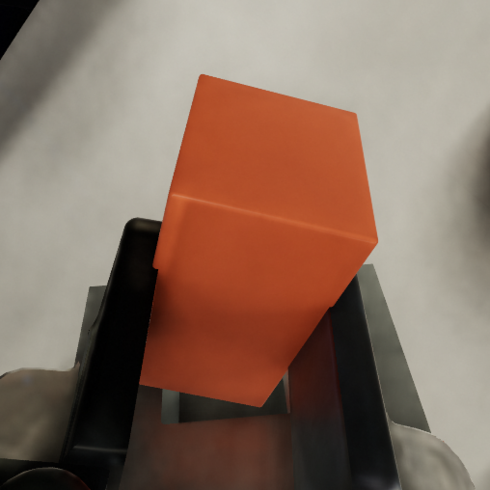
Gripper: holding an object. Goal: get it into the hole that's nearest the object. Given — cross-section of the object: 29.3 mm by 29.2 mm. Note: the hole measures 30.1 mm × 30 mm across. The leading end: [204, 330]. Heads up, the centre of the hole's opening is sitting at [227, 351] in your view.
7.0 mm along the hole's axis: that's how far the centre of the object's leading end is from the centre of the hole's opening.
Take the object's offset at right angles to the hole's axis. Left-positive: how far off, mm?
5 mm
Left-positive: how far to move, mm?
-5 mm
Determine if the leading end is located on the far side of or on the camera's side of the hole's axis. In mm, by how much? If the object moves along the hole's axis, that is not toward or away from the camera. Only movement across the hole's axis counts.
2 mm to the far side
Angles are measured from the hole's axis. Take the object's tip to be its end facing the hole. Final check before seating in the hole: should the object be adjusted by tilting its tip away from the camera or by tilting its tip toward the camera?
It should be adjusted by tilting its tip 5° toward the camera.
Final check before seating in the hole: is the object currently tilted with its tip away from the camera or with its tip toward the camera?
It is tilted with its tip 5° away from the camera.
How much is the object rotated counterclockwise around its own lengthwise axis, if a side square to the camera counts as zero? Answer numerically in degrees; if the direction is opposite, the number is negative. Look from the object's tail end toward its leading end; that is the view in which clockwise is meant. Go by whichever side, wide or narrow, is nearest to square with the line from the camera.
13
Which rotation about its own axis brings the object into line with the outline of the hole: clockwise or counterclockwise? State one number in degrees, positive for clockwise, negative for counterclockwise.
-9
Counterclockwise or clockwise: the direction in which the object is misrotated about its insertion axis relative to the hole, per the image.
clockwise
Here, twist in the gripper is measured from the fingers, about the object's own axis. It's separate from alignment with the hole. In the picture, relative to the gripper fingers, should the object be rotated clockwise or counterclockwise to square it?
It should be rotated counterclockwise.
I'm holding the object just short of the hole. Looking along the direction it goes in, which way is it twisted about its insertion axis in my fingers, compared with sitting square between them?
Clockwise
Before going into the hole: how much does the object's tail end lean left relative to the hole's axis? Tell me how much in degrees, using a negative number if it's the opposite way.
-15
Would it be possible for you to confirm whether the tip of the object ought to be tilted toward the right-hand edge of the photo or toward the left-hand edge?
It ought to be tilted toward the right-hand edge.
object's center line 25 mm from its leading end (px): [228, 270]
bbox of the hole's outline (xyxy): [160, 291, 300, 424]
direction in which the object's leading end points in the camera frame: [-0.24, 0.73, 0.64]
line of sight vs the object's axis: 29°
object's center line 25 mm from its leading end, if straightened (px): [194, 263]
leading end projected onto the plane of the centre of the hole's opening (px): [206, 346]
